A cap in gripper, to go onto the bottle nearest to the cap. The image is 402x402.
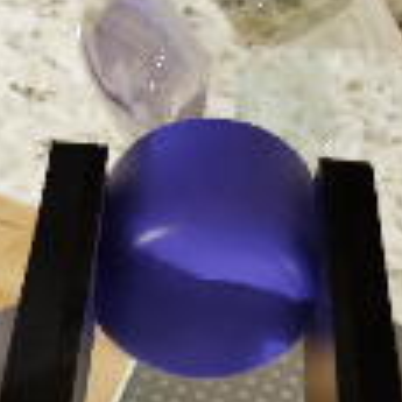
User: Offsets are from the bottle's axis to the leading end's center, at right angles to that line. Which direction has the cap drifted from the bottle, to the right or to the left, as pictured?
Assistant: It has drifted to the left.
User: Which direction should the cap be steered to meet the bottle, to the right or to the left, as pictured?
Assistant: It should be steered to the right.
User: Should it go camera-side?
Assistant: Yes.
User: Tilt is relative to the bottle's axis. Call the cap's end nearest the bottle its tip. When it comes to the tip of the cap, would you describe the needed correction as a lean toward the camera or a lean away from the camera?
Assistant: Away
